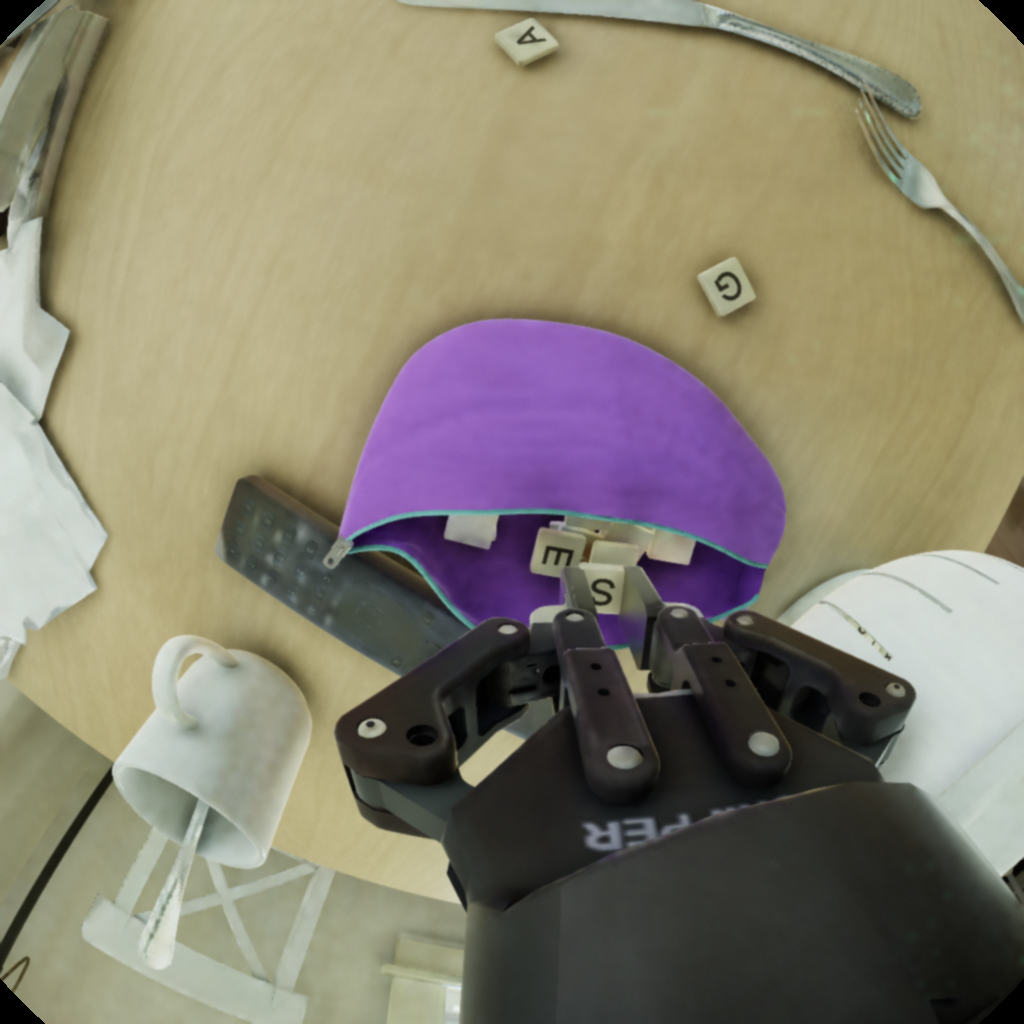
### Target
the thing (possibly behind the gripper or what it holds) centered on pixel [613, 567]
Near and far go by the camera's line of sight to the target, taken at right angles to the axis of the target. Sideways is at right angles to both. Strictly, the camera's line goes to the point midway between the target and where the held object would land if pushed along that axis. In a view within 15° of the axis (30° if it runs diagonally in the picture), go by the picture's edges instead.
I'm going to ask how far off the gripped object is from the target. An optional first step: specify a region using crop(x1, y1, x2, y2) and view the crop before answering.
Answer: crop(490, 480, 640, 630)
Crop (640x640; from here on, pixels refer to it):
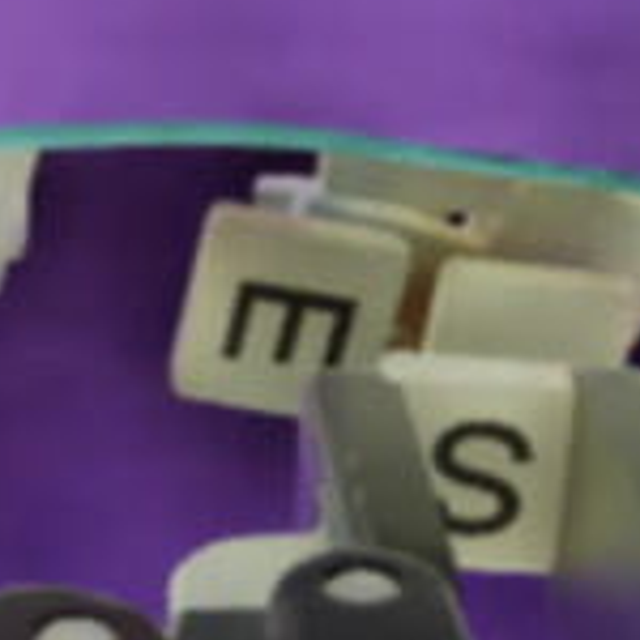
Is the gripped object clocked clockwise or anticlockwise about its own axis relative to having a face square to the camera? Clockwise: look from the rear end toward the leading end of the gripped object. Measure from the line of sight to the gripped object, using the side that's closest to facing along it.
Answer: clockwise
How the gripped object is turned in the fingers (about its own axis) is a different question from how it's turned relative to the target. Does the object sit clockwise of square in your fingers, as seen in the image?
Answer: Yes
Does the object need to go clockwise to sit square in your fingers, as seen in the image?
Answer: No
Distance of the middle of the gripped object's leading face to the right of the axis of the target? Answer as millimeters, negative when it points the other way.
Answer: -7.0
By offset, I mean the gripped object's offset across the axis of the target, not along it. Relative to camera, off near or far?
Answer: Near
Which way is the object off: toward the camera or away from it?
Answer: Toward the camera, 4.6 mm.
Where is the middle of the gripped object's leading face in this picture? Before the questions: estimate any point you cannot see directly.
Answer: [469, 451]
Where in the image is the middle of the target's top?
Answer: [526, 375]
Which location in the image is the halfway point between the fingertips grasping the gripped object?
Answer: [465, 472]
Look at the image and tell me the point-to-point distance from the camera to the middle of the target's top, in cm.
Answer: 19.2 cm
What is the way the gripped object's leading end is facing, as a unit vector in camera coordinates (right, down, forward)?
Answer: [0.01, -0.38, 0.92]
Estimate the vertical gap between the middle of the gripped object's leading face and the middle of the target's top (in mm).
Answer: 16.6
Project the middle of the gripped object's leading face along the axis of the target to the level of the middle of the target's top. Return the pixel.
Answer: [441, 359]
